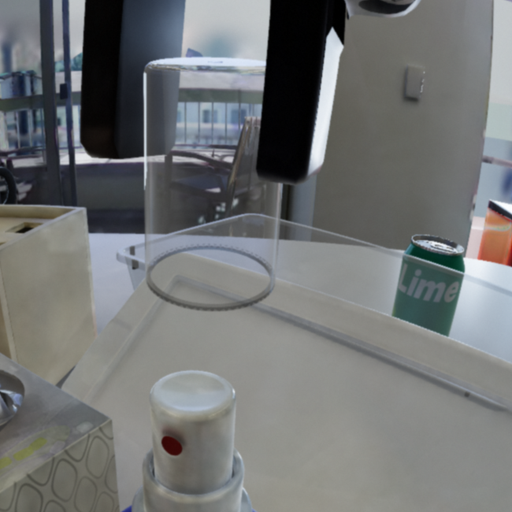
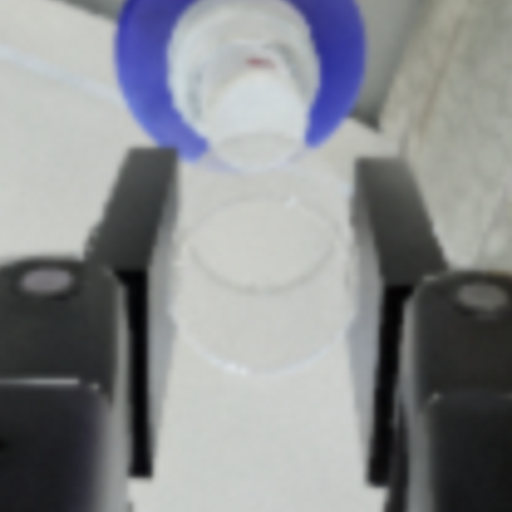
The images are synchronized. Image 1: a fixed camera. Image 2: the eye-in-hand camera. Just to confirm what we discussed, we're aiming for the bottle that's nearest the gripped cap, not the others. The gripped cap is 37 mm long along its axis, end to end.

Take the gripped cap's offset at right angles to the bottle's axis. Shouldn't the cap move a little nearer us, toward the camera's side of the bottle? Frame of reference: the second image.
Yes
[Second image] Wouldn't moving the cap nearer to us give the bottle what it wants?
Yes
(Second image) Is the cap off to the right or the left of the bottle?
It's off to the left.
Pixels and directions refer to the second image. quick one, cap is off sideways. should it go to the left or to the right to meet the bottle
to the right
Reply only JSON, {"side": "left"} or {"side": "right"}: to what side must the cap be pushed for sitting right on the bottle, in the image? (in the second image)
{"side": "right"}
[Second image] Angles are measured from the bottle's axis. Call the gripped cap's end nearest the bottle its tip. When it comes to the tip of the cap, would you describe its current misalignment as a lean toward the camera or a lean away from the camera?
Away
